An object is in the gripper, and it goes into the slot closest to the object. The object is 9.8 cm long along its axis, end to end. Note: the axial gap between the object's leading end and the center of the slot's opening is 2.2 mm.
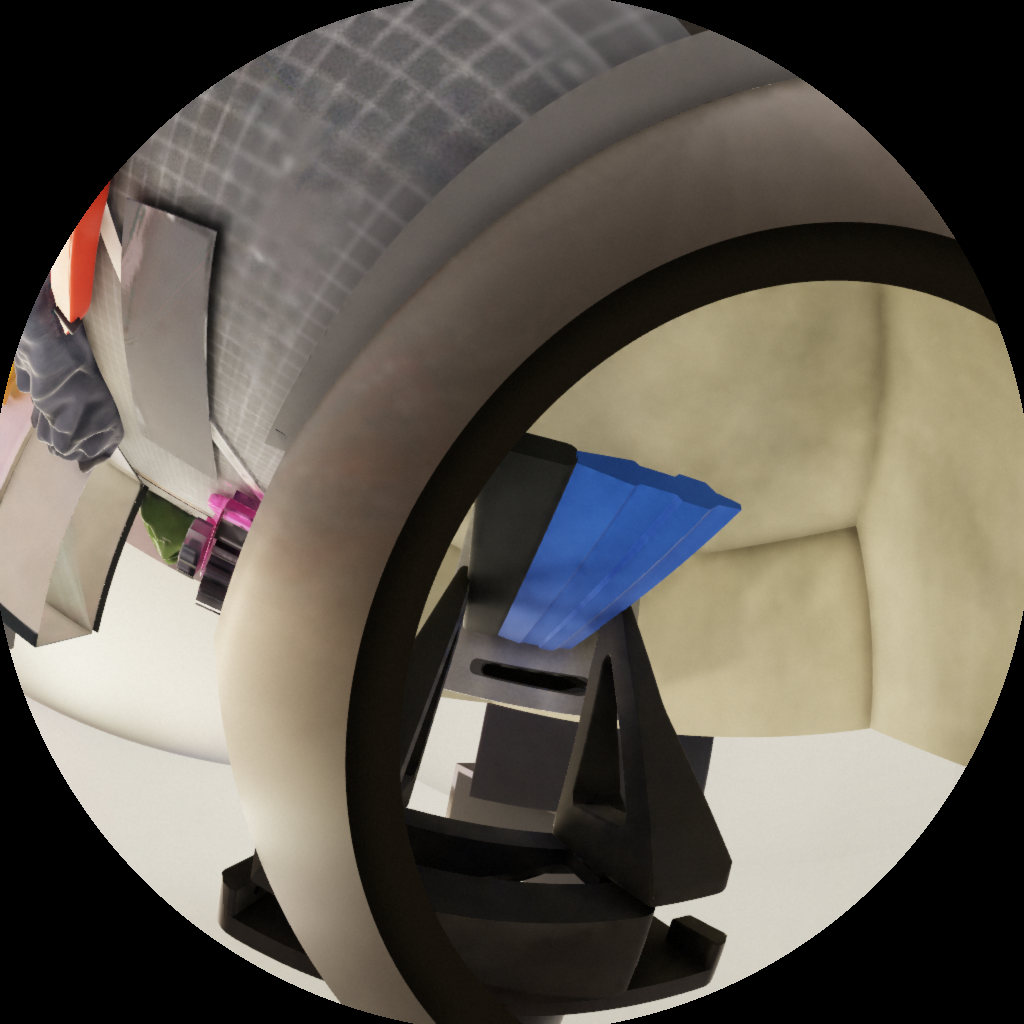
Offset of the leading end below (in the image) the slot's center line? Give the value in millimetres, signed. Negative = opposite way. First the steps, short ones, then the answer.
Leading end at [517, 636], slot at [537, 679]
Gap along the axis ≈ 2.2 mm
Pushed straight in, it lands at [517, 637]
Its miss has a component of 42.3 px toward the top of the picture
Scale that way ≈ 2.54 px/mm
Offset = 42.3 / 2.54 = 16.7 mm
Answer: -16.7
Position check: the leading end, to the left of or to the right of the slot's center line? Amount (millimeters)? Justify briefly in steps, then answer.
Leading end at [517, 636], slot at [537, 679]
Gap along the axis ≈ 2.2 mm
Pushed straight in, it lands at [517, 637]
Its miss has a component of 19.9 px left
Scale that way ≈ 2.61 px/mm
Offset = 19.9 / 2.61 = 7.6 mm
Answer: Left, 7.6 mm
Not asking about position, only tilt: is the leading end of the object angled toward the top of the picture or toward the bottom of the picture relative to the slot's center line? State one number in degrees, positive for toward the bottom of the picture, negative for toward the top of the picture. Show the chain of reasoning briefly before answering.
Leading end at [517, 636]
50 mm back along its center line: [549, 591]
If it were straight, that would be at [532, 616]
The difference has a component of 25.6 px toward the top of the picture
At about 3.88 px/mm, that's 25.6 / 3.88 = 6.6 mm
Its tail end leans asin(6.6 / 50) = 8° that way, so its leading end points toward the bottom of the picture
Answer: 8
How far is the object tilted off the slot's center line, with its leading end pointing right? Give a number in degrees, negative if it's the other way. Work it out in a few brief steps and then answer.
Leading end at [517, 636]
50 mm back along its center line: [549, 591]
If it were straight, that would be at [532, 616]
The difference has a component of 18.2 px right
At about 3.96 px/mm, that's 18.2 / 3.96 = 4.6 mm
Its tail end leans asin(4.6 / 50) = 5° that way, so its leading end points left
Answer: -5
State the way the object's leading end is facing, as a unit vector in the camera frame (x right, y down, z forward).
[-0.15, 0.54, 0.83]
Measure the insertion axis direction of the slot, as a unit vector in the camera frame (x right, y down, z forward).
[-0.06, 0.43, 0.90]
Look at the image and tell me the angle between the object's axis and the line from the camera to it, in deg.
16 degrees
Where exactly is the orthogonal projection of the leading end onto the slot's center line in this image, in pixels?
[538, 679]
